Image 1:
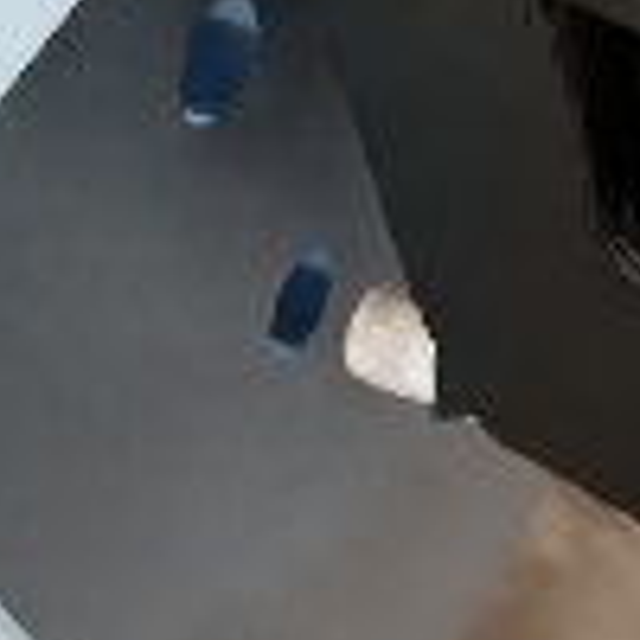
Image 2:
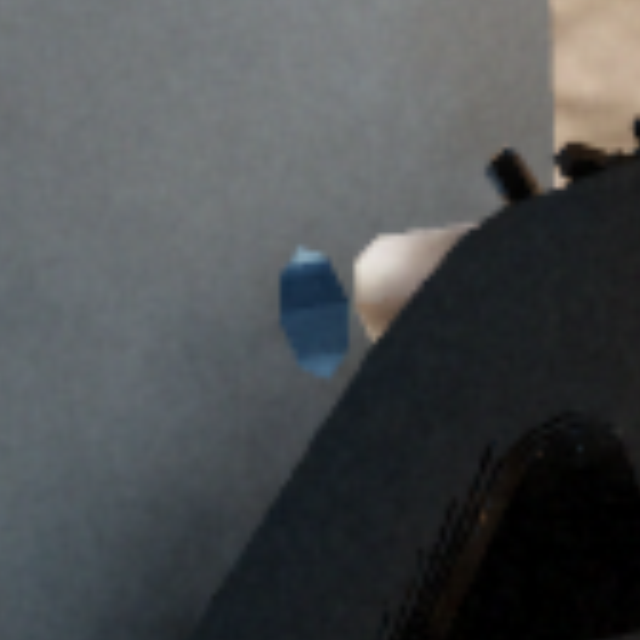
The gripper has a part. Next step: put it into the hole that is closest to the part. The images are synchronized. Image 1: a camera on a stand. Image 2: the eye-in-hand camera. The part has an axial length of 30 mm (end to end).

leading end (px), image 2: (380, 294)
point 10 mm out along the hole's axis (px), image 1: (492, 381)
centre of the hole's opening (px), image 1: (301, 303)
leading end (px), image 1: (365, 328)
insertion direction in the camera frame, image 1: [-0.85, -0.37, 0.37]
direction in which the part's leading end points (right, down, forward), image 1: [-0.86, -0.32, 0.39]
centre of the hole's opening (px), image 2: (315, 312)
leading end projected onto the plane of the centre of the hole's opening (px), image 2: (312, 306)
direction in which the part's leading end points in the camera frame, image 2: [-0.85, 0.18, 0.50]
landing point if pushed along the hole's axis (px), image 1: (304, 303)
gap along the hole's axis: 3.3 mm

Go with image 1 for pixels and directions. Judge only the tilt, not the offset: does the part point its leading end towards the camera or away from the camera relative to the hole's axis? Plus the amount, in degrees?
away, 1 degree
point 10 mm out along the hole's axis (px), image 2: (525, 275)
